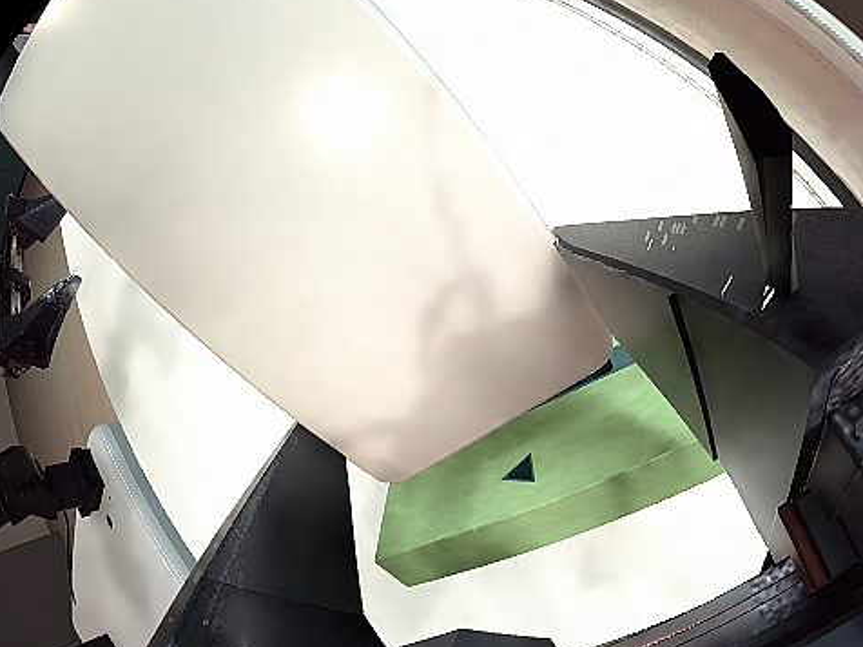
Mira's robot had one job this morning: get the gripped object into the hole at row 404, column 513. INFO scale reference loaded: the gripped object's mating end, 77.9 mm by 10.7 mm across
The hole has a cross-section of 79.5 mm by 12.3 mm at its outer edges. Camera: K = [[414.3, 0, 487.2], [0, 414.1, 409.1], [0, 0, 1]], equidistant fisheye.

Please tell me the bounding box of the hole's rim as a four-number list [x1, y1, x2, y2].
[423, 352, 615, 454]

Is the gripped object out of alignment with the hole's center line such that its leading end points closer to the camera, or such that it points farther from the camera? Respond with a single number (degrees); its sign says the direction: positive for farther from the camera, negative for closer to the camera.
5

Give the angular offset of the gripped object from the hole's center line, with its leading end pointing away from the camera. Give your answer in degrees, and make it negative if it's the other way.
5

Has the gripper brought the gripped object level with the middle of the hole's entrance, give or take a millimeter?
No

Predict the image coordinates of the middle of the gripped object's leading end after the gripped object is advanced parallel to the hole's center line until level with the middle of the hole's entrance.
(528, 468)

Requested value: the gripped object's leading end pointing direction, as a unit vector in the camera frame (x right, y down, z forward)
[0.57, 0.58, 0.58]

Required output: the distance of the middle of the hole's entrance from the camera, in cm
15.6 cm

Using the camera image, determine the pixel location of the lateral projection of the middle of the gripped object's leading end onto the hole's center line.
(485, 360)

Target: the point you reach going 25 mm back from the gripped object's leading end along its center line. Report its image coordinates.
(438, 361)

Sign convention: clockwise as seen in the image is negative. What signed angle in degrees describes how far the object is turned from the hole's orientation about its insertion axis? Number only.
2

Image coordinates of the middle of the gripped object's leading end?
(495, 419)

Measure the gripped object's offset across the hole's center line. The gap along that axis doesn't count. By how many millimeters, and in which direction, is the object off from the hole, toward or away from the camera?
34.9 mm toward the camera

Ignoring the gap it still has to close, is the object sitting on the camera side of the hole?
Yes

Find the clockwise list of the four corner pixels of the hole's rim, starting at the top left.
(426, 434), (606, 352), (615, 369), (423, 454)

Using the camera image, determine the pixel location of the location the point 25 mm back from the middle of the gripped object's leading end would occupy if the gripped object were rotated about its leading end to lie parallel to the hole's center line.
(448, 349)

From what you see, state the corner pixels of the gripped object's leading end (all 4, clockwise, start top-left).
(401, 463), (601, 342), (614, 363), (400, 488)
